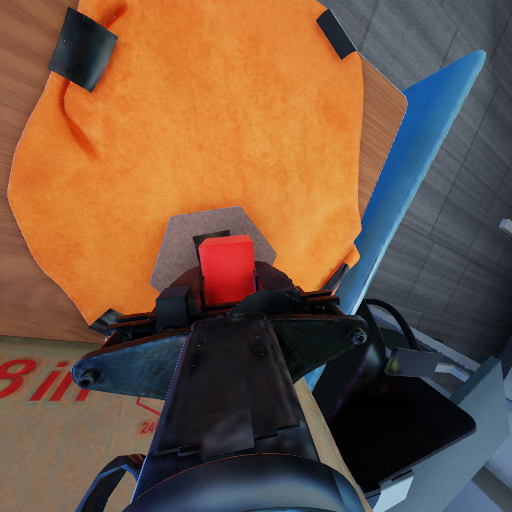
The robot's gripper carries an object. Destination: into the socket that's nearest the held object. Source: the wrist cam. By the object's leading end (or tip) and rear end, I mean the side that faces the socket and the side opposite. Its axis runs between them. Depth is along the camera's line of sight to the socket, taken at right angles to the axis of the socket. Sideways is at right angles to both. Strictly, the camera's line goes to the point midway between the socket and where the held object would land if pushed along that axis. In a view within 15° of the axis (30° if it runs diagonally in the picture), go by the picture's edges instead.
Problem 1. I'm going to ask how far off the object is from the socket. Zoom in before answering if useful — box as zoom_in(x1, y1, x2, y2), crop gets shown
zoom_in(130, 190, 300, 360)
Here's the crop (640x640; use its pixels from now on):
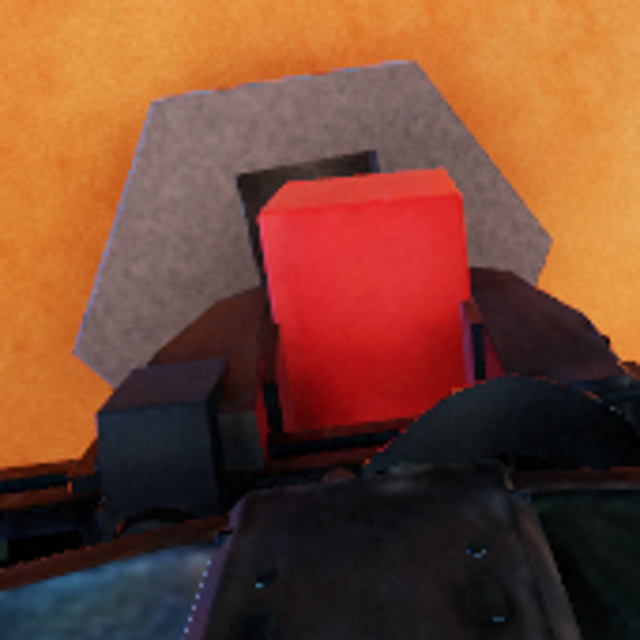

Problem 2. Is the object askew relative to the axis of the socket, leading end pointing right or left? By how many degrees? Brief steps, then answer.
Leading end at (382, 326)
20 mm back along its center line: (382, 367)
If it were straight, that would be at (406, 366)
The difference has a component of 21.4 px left
At about 6.2 px/mm, that's 21.4 / 6.2 = 3.5 mm
Its rear end leans asin(3.5 / 20) = 10° that way, so its leading end points right
Answer: Right, 10°

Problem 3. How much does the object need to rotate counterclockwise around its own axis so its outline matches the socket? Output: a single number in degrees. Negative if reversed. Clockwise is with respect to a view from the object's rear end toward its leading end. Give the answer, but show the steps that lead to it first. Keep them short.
Across its leading end, its midline runs from (305, 335) to (458, 317)
Matched to the socket, that would run from (306, 340) to (457, 312)
So it's rolled about 4° clockwise
Answer: 4

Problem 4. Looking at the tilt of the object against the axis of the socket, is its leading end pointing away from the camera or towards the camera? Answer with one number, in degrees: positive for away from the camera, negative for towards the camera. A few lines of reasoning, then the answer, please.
Leading end at (382, 326)
20 mm back along its center line: (382, 367)
If it were straight, that would be at (406, 366)
The difference has a component of 9.1 px towards the camera
At about 5.54 px/mm, that's 9.1 / 5.54 = 1.6 mm
Its rear end leans asin(1.6 / 20) = 5° that way, so its leading end points away from the camera
Answer: 5

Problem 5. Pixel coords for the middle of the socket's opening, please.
(334, 292)

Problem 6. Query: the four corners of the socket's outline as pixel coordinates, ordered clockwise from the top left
(233, 175), (376, 148), (420, 393), (294, 428)

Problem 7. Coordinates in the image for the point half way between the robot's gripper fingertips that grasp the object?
(381, 341)

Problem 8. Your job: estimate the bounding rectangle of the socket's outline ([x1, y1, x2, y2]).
[233, 148, 420, 428]

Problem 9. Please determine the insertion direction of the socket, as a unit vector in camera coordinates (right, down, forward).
[-0.31, -0.23, 0.92]

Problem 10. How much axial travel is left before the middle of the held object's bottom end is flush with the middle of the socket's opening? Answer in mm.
Can't tell exactly from this far: about 15 to 32 mm. A closer look would settle it.

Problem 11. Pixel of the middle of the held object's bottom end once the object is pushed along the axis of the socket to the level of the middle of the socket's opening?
(360, 288)

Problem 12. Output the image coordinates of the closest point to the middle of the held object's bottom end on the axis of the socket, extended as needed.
(352, 332)
